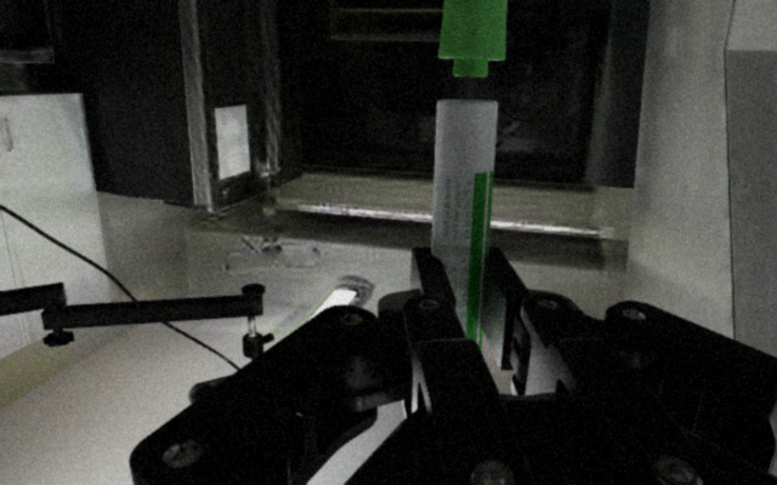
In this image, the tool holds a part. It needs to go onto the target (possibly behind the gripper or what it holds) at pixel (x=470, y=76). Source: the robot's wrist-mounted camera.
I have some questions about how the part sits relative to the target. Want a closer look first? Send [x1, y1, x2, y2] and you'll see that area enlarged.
[380, 20, 550, 190]
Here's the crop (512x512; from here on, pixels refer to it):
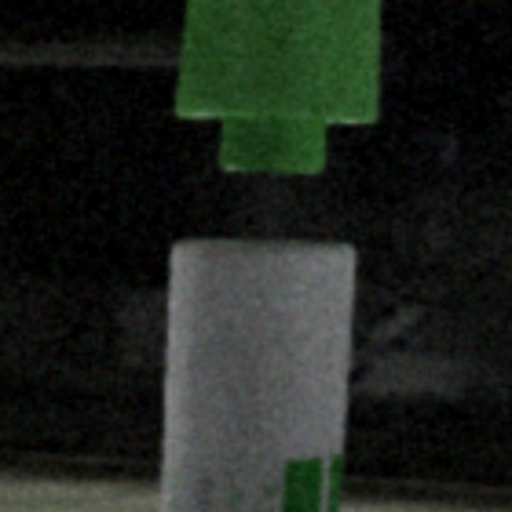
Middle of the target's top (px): [271, 171]
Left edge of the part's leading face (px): [172, 241]
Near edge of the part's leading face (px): [263, 245]
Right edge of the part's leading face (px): [356, 244]
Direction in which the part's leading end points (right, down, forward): [0.01, -0.96, -0.29]
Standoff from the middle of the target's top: 6.3 mm
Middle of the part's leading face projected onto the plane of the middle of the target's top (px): [268, 172]
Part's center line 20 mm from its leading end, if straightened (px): [249, 455]
